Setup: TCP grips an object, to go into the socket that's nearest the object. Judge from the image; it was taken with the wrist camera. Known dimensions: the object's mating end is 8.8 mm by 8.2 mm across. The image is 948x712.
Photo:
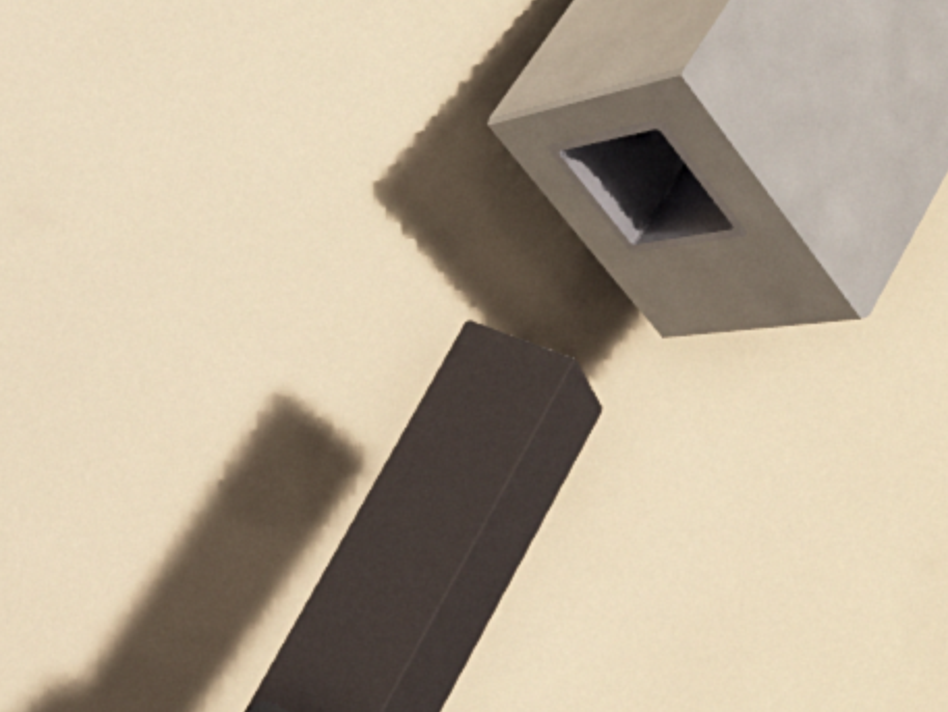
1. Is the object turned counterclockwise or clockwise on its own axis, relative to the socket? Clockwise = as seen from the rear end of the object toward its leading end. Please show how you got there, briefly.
Across its leading end, its midline runs from (483, 342) to (592, 383)
Matched to the socket, that would run from (499, 359) to (576, 366)
So it's rolled about 29° clockwise
Answer: clockwise

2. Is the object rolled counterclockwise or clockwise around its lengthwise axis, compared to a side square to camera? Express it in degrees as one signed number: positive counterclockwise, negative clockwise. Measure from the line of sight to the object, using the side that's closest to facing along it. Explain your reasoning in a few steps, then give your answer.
Across its leading end, its midline runs from (483, 342) to (592, 383)
Square to the camera, that would run from (480, 331) to (593, 394)
So it's rolled about 28° counterclockwise
Answer: 28

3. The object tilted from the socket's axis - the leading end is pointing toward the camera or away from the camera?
toward

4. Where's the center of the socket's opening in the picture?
(645, 189)

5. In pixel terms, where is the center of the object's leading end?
(536, 362)

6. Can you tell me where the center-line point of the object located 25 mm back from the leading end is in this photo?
(355, 685)

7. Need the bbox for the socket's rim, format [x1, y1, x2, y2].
[557, 128, 735, 245]

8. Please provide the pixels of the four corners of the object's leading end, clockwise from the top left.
(466, 316), (577, 357), (606, 408), (500, 367)

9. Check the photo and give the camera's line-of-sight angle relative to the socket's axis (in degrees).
55 deg

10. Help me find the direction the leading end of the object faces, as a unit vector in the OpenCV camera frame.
[0.49, -0.84, 0.24]

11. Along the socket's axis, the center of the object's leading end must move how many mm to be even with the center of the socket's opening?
16.8 mm

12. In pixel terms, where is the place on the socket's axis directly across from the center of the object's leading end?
(533, 362)

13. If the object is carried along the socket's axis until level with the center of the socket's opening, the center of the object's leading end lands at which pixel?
(648, 189)
